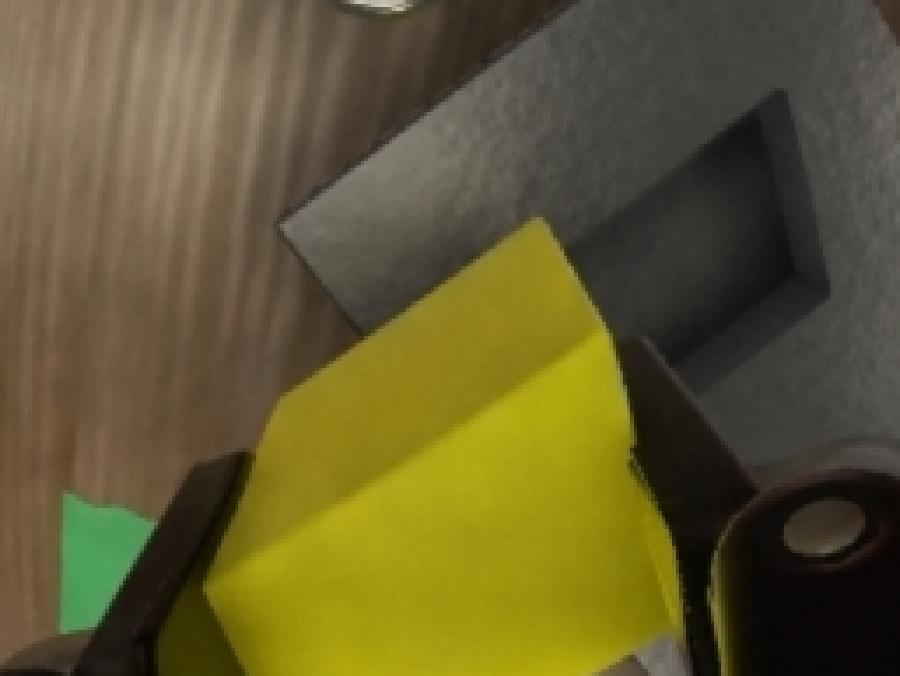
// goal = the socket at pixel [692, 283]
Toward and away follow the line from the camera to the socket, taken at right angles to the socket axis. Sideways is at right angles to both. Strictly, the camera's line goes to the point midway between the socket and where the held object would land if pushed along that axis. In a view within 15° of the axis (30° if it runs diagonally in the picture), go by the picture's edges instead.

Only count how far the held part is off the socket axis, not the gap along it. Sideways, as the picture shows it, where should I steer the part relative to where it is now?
Further right

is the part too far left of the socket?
yes
